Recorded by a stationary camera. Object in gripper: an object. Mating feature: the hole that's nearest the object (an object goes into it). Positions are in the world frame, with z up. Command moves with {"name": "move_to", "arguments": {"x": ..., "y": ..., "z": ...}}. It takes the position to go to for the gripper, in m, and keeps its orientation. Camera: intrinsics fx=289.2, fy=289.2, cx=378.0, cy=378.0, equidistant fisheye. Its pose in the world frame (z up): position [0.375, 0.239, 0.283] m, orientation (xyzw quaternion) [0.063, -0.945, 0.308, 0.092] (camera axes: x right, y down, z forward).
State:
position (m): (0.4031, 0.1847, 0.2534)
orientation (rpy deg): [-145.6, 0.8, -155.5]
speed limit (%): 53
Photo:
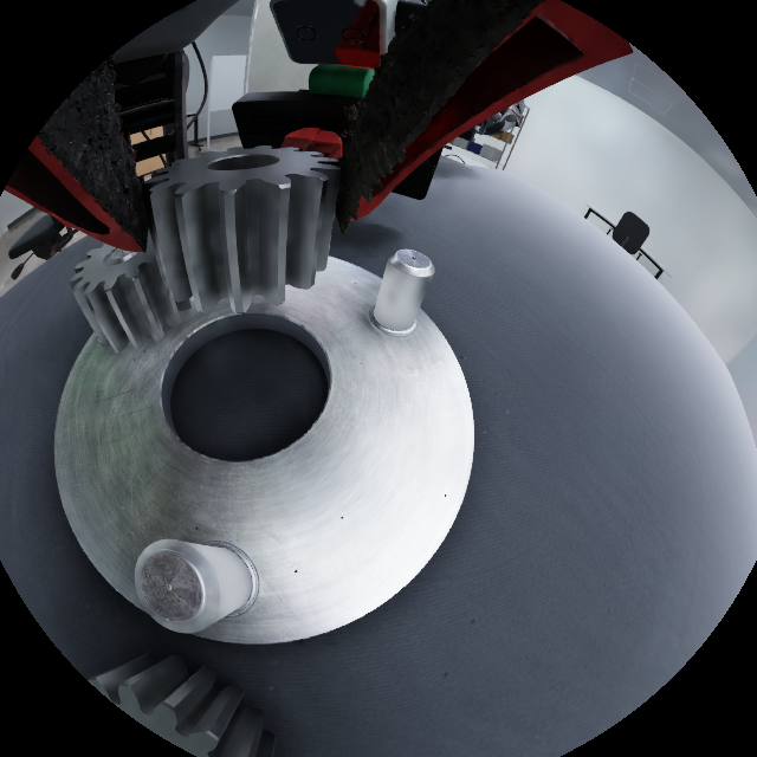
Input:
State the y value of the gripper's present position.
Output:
0.1847
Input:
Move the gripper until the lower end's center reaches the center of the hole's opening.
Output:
{"name": "move_to", "arguments": {"x": 0.4012, "y": 0.2005, "z": 0.2265}}
